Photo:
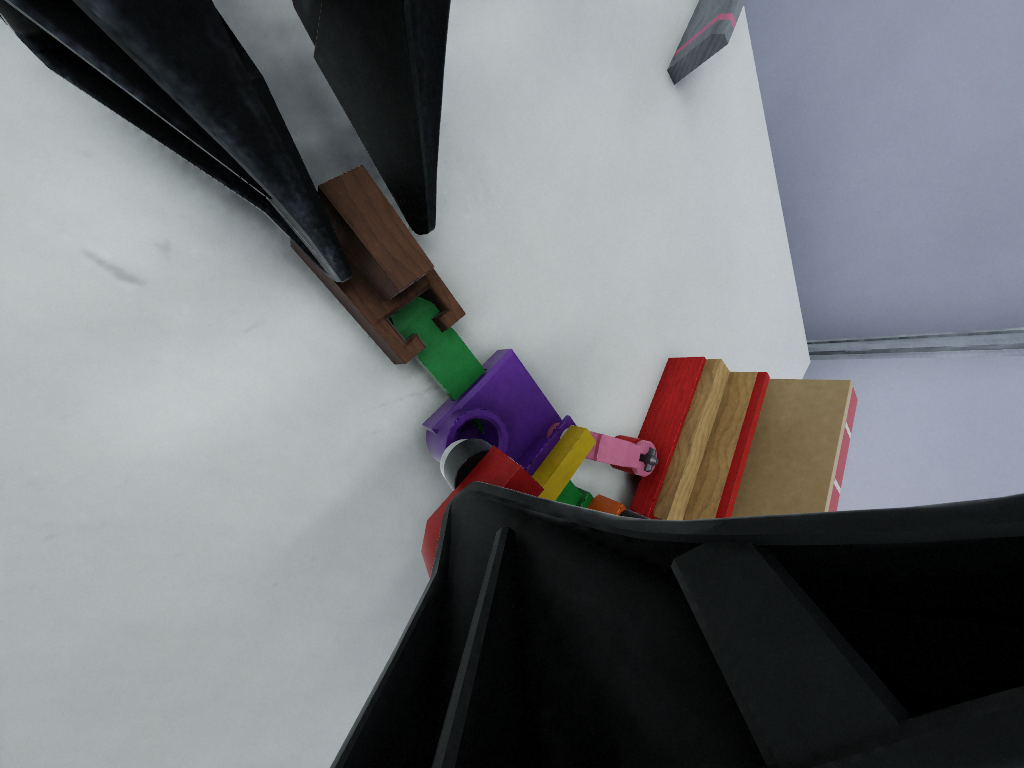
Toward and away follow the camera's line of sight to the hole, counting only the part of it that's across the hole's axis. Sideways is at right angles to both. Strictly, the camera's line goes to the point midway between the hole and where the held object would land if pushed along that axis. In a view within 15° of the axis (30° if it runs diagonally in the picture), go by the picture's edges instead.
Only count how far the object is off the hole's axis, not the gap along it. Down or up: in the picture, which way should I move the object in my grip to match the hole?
up
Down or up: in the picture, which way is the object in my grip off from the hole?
down
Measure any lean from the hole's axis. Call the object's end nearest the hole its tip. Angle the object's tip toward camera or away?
toward
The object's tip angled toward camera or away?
away
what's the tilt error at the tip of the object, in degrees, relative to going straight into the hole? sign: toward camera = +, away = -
-3°
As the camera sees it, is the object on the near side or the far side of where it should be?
the near side
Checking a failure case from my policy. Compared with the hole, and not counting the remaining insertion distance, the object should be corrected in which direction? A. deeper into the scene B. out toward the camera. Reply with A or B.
A
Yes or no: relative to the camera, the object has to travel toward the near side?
No
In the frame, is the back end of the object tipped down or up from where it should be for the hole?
down
